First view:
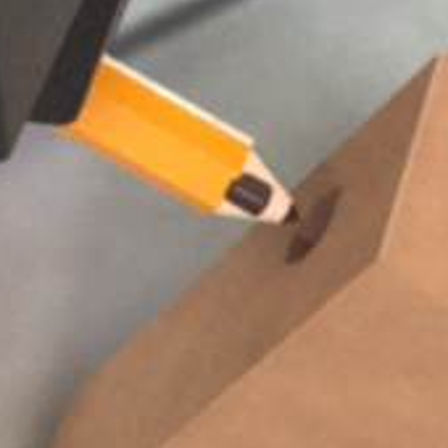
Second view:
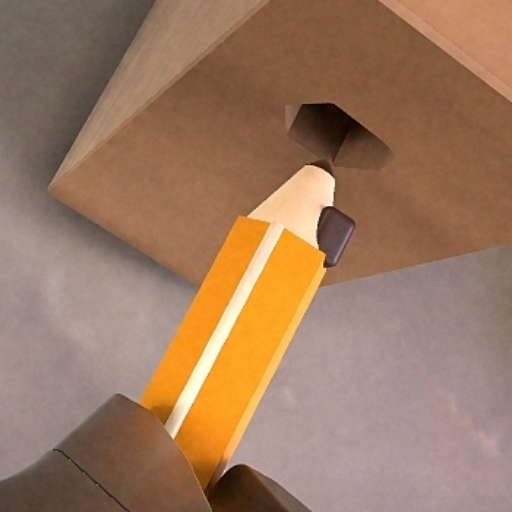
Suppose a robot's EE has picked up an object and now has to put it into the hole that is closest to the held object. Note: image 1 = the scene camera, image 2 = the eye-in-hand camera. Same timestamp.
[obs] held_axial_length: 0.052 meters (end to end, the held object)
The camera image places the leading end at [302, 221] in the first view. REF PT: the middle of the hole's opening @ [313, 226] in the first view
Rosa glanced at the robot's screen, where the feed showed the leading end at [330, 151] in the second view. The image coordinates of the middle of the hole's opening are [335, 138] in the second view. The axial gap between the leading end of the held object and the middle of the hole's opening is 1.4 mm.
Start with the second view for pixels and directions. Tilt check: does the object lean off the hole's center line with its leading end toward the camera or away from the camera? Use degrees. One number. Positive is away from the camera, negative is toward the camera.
-4
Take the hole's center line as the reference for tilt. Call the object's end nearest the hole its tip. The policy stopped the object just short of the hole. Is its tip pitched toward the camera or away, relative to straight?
Its tip is pitched toward the camera.
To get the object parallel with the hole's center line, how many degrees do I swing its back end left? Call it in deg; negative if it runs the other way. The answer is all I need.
-1
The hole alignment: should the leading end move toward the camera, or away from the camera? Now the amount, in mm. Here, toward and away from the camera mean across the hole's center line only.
Toward, 0.2 mm
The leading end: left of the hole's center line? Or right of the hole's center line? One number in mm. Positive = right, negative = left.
0.2
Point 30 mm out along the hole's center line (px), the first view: [100, 85]
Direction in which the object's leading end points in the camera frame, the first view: [0.84, 0.50, 0.20]
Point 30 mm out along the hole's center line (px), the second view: [193, 421]
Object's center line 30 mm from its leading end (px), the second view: [182, 437]
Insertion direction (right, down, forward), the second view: [0.44, -0.86, 0.24]
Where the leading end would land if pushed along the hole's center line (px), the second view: [337, 139]
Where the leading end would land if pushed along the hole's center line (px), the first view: [312, 228]
